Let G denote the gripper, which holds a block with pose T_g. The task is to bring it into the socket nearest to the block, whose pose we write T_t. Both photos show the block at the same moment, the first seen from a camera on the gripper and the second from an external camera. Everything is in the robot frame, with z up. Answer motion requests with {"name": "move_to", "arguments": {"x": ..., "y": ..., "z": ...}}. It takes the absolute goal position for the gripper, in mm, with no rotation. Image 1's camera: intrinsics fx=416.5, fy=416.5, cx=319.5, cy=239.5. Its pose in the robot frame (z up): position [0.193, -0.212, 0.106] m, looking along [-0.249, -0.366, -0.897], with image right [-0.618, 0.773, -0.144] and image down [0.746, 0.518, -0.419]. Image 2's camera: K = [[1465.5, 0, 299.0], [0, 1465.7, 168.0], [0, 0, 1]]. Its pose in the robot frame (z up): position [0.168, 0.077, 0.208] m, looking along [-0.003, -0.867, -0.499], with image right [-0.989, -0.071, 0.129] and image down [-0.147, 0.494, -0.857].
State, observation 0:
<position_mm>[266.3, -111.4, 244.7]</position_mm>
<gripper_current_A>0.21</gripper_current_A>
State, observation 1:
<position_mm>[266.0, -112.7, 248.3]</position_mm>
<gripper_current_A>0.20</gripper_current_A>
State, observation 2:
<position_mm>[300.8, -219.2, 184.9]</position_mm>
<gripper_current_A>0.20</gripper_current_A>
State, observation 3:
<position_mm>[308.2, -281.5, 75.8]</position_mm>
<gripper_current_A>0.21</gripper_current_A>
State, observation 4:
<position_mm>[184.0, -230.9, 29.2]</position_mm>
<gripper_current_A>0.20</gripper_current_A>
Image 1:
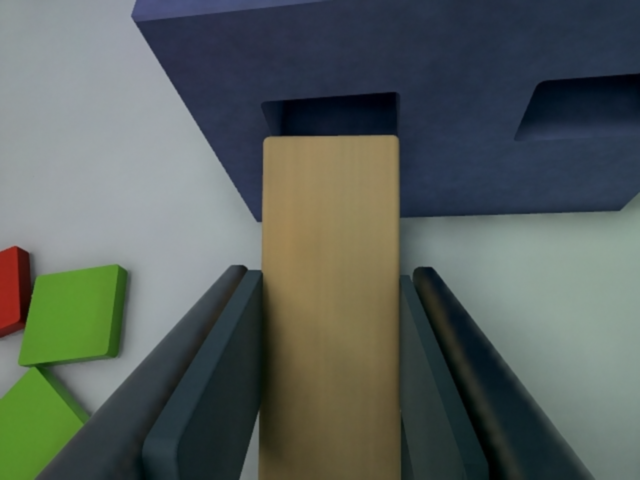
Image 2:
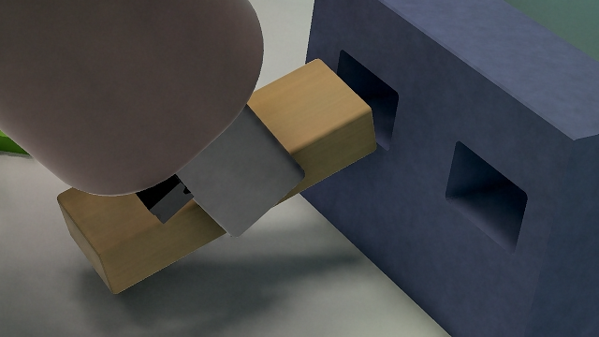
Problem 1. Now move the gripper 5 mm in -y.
{"name": "move_to", "arguments": {"x": 184.0, "y": -235.9, "z": 29.2}}
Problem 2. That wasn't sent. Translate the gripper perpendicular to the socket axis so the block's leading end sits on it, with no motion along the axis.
{"name": "move_to", "arguments": {"x": 183.9, "y": -230.8, "z": 29.4}}
